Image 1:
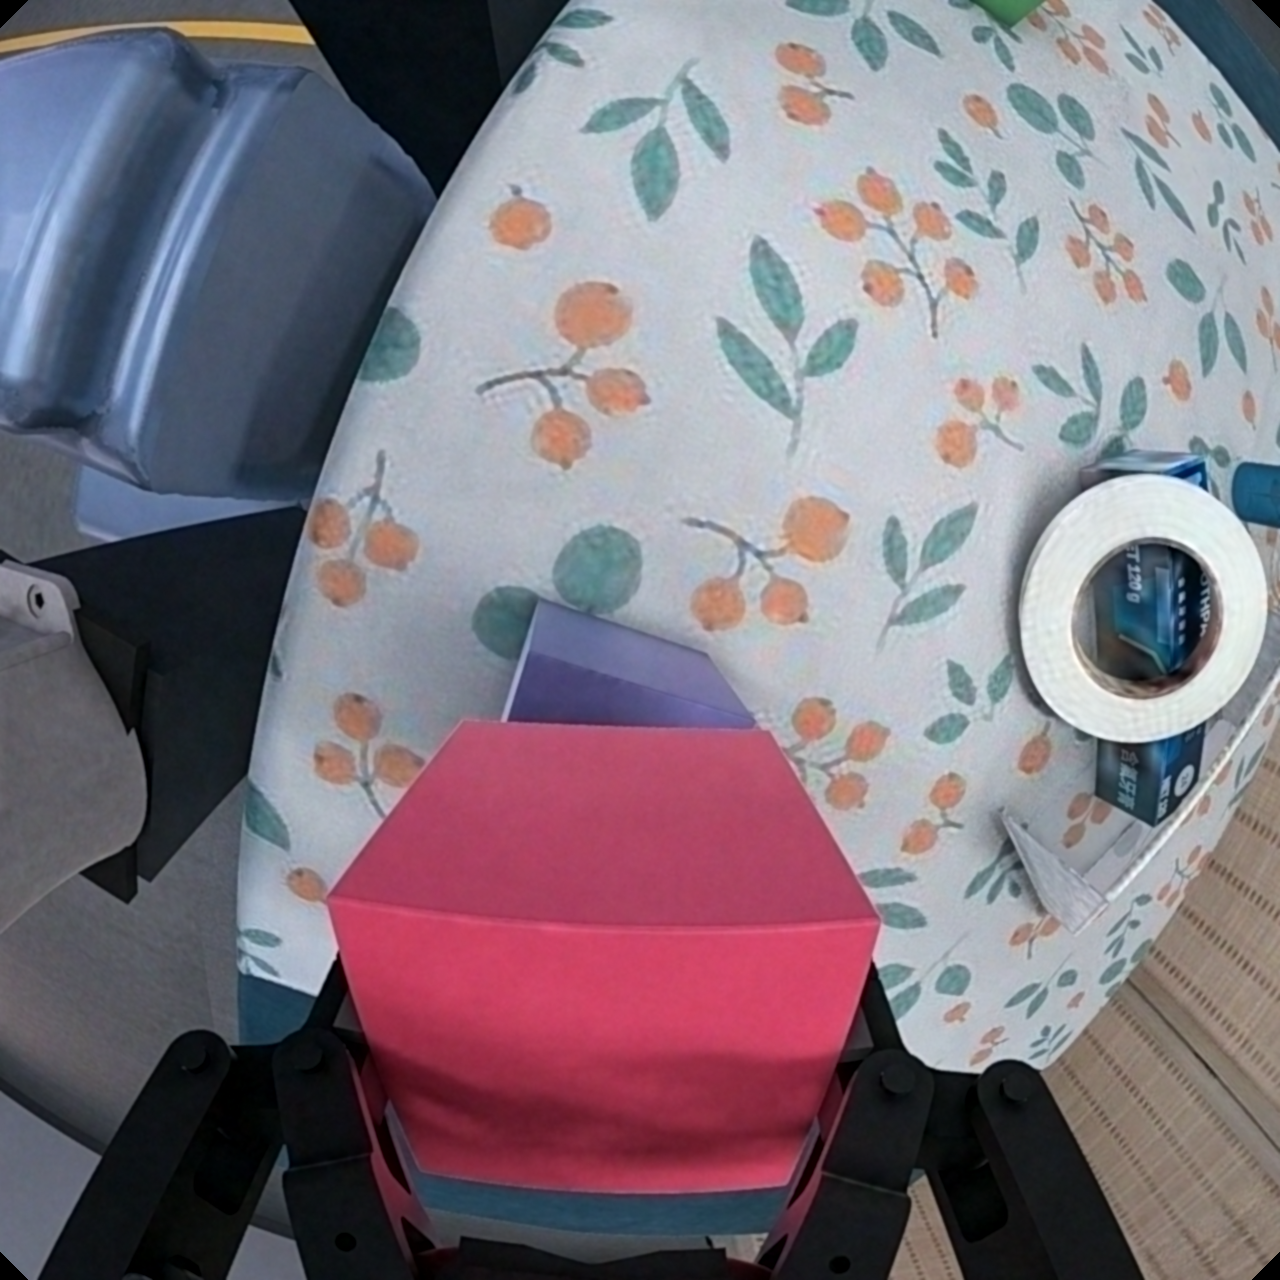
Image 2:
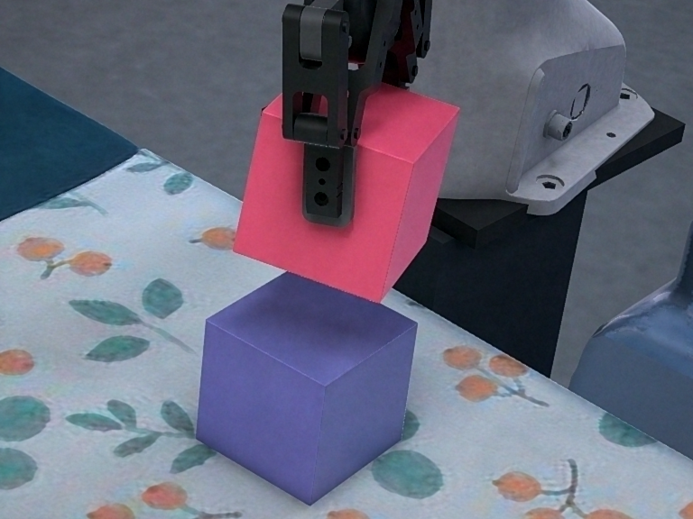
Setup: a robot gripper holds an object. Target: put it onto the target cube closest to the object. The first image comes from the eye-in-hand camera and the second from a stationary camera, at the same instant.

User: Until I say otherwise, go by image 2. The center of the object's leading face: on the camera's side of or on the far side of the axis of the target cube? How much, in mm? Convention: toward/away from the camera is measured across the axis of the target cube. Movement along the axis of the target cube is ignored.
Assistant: 0 mm
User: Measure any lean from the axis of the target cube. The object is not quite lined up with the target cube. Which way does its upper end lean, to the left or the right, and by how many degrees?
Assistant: To the right, 5°
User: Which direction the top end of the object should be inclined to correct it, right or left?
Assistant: It should be inclined to the left.
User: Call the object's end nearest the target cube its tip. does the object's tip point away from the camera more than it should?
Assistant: no
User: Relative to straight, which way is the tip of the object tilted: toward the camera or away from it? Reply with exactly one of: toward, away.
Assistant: toward
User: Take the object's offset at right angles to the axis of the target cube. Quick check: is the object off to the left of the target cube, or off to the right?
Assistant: It's off to the right.
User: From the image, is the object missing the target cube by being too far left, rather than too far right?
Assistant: No
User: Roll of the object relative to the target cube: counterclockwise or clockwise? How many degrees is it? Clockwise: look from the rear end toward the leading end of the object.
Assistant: Counterclockwise, 18 degrees
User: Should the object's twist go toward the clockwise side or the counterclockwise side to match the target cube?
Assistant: clockwise
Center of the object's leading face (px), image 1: (612, 860)
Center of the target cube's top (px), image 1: (607, 791)
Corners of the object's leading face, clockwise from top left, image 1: (461, 718), (771, 728), (739, 965), (483, 956)
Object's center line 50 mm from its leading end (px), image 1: (604, 1008)
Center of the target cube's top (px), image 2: (312, 320)
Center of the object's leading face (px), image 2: (331, 247)
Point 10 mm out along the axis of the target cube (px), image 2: (315, 302)
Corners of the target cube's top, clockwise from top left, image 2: (203, 318), (301, 260), (419, 322), (325, 386)
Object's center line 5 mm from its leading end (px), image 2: (333, 237)
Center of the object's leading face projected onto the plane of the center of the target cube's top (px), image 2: (321, 321)
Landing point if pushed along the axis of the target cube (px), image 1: (603, 780)
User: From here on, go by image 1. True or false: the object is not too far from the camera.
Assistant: True
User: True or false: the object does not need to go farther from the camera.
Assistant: False
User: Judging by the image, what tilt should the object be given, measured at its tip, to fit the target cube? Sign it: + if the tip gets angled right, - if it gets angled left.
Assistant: -5°
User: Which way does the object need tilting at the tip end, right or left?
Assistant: Left
